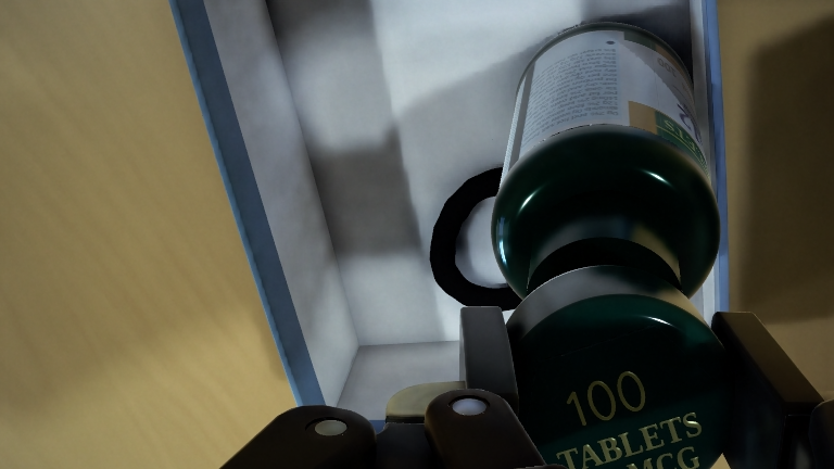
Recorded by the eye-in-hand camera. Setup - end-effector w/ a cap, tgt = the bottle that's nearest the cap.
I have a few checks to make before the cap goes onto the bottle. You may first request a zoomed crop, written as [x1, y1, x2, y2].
[440, 139, 770, 469]
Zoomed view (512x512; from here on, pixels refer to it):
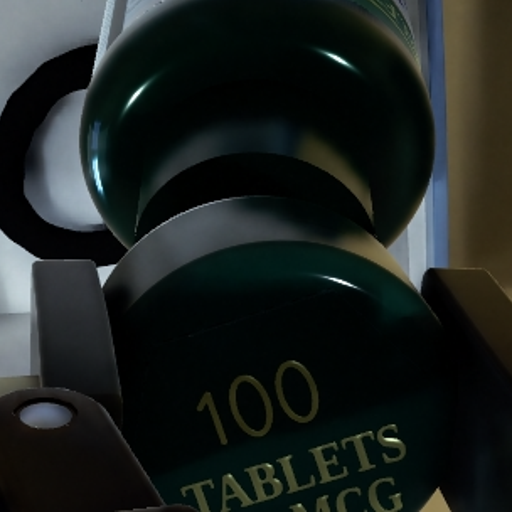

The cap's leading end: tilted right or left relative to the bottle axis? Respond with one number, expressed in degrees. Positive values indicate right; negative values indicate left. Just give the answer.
-8

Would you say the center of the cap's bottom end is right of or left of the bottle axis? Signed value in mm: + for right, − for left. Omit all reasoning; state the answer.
-0.2

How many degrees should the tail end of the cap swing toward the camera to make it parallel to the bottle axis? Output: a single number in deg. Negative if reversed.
-14
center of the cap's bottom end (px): (251, 352)
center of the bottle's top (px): (253, 254)
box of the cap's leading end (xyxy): [84, 193, 422, 500]
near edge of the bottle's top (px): (253, 151)
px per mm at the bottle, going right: 7.9
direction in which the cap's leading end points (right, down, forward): [0.04, -0.29, 0.96]
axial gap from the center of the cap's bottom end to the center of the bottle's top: 20.0 mm
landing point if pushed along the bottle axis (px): (251, 255)
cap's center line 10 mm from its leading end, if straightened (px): (252, 407)
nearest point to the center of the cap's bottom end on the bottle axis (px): (253, 351)
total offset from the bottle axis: 0.2 mm
